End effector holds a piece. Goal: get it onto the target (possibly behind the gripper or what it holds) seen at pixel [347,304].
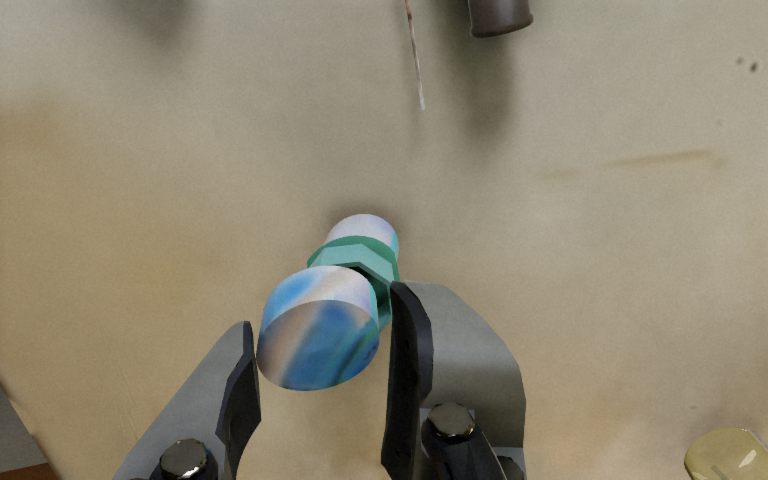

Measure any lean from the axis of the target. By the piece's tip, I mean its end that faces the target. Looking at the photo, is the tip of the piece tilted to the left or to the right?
To the left.
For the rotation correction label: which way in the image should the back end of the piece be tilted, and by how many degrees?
Left, 9.6°
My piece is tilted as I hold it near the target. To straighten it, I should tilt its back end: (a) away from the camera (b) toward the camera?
b
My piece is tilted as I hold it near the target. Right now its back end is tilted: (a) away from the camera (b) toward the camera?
a
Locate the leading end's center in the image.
[319, 311]
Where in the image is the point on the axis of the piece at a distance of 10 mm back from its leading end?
[320, 337]
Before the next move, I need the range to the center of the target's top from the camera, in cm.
15.4 cm
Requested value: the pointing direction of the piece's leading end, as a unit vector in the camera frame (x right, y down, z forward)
[-0.11, -0.58, 0.81]
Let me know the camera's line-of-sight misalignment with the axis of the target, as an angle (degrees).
32.7
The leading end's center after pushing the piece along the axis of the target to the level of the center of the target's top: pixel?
[321, 302]
